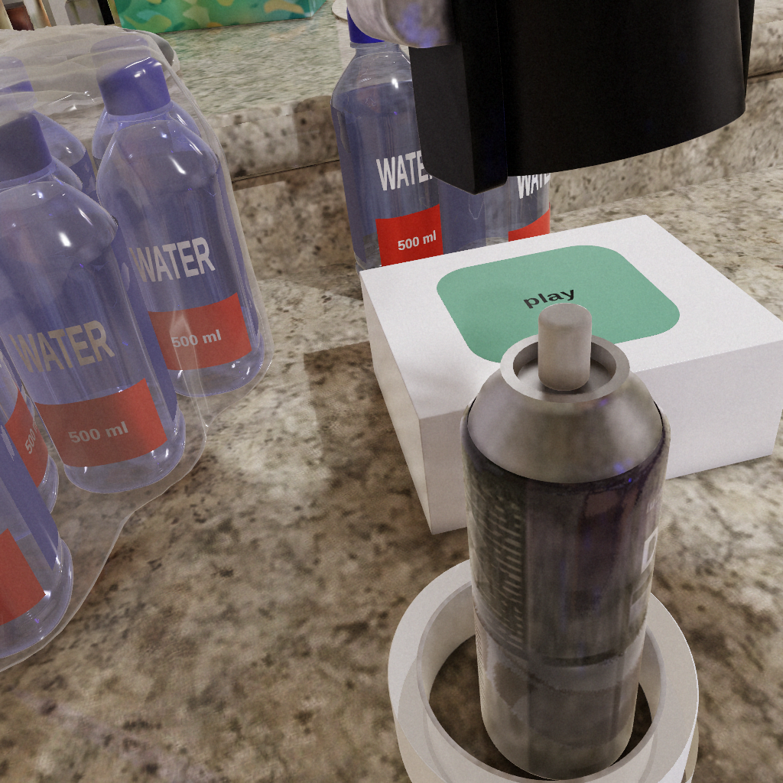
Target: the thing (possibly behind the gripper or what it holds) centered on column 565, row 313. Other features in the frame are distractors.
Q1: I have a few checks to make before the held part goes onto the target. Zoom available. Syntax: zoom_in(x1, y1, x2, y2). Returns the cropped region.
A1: zoom_in(343, 0, 783, 440)
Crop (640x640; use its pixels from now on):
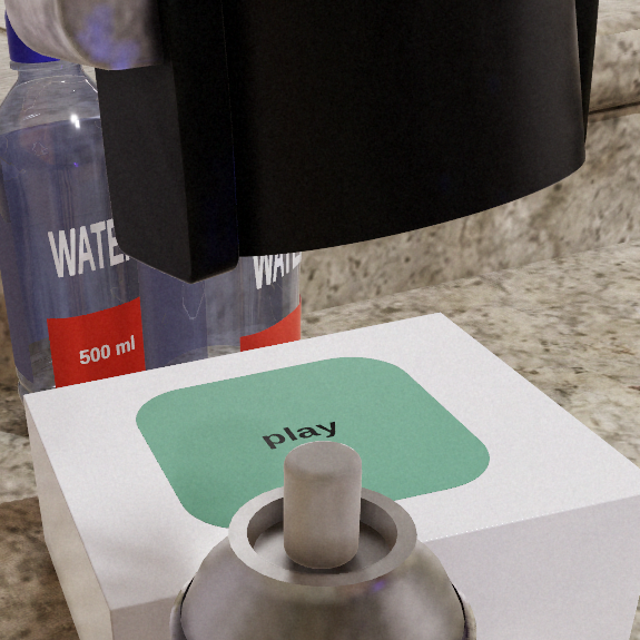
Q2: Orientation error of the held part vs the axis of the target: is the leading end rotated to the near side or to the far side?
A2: Near side
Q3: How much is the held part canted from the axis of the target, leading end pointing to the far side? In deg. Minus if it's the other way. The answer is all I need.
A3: -9
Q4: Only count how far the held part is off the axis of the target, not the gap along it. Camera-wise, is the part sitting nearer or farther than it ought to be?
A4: farther
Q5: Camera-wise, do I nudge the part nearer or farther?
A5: nearer
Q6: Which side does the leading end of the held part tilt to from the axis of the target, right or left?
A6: Right
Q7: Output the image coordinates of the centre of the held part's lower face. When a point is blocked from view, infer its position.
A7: (379,201)
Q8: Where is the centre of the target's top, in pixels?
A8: (322,456)
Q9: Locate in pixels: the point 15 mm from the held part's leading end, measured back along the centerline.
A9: (363,86)
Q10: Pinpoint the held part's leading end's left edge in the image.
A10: (196,243)
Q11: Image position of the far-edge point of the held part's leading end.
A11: (382,172)
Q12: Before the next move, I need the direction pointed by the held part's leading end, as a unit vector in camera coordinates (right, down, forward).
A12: [0.26, 0.88, 0.40]
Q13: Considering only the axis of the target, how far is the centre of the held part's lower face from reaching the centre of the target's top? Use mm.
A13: 38 mm
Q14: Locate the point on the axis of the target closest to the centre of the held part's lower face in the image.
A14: (328,213)
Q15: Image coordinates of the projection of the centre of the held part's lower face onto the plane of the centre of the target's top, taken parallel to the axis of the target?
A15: (367,443)
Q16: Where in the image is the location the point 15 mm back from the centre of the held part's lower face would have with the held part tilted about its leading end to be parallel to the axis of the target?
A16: (385,85)
